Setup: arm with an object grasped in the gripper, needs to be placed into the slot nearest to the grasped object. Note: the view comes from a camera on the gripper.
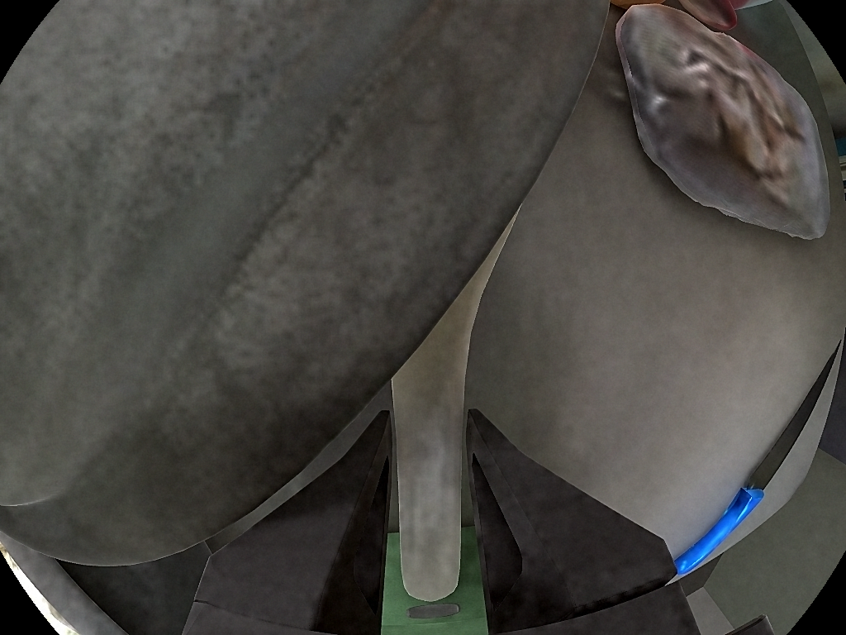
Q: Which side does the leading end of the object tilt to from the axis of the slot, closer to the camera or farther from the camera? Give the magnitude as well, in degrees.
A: 1 degree farther
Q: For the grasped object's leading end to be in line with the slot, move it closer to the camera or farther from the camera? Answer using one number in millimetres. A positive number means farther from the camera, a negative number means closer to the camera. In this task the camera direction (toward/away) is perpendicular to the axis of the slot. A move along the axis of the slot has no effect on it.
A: 0
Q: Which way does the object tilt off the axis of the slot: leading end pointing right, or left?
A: left
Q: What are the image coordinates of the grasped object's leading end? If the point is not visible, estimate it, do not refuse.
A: (431, 595)
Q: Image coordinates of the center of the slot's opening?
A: (433, 611)
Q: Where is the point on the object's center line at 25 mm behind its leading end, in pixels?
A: (430, 569)
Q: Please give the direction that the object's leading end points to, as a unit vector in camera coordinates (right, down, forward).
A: [0.02, 0.98, 0.19]
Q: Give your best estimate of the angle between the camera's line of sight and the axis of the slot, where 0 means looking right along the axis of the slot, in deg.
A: 29
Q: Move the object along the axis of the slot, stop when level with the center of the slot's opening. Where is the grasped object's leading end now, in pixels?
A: (433, 611)
